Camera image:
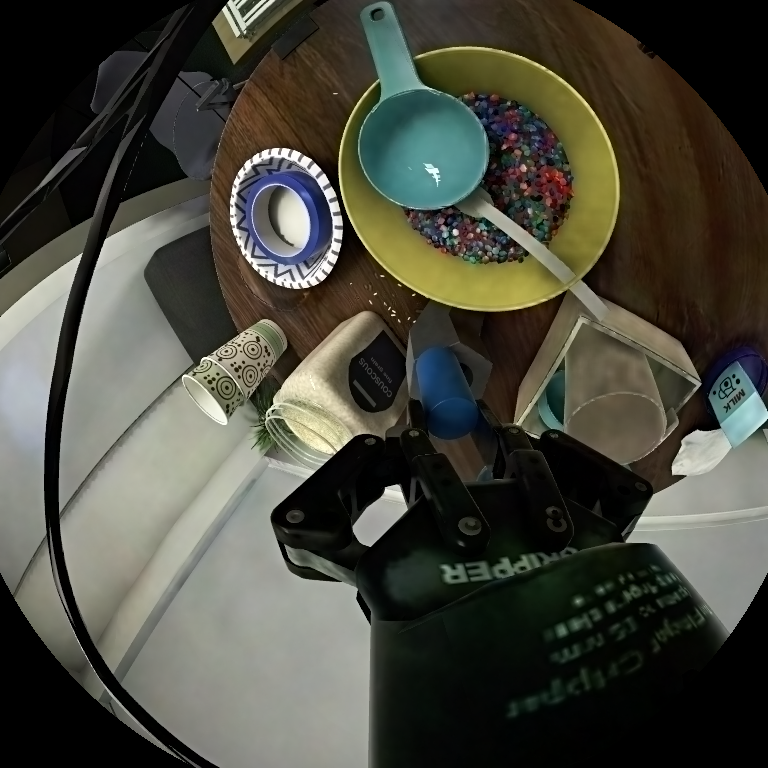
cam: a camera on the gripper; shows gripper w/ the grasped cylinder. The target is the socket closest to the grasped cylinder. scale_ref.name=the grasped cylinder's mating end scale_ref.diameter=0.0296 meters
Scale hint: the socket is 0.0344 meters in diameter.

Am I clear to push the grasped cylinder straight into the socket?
Not yet. Swing the grasped cylinder's back end 7° farther from the camera, pivoting on its leading end. Move the grasped cylinder 6.8 mm right and 18.6 mm farther from the camera. Then guide it straight in.
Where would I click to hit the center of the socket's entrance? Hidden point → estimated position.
[450, 380]
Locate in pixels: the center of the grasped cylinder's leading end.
[436, 365]
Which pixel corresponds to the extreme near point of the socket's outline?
[446, 362]
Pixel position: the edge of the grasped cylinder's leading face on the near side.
[431, 347]
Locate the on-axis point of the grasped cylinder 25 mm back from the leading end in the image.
[443, 385]
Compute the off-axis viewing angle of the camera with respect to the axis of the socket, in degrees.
41
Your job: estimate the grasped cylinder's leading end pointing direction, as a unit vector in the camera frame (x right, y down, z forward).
[0.00, -0.54, 0.84]
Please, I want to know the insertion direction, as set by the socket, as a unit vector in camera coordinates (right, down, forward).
[-0.01, -0.64, 0.77]
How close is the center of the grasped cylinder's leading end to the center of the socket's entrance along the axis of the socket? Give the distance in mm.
1.9 mm
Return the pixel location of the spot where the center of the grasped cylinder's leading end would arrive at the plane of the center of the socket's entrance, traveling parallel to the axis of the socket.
[436, 363]
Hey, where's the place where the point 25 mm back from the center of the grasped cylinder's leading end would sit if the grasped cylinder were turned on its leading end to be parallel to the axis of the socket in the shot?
[442, 389]
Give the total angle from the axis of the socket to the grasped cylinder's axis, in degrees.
7
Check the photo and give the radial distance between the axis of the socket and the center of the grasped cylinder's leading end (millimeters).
19.8
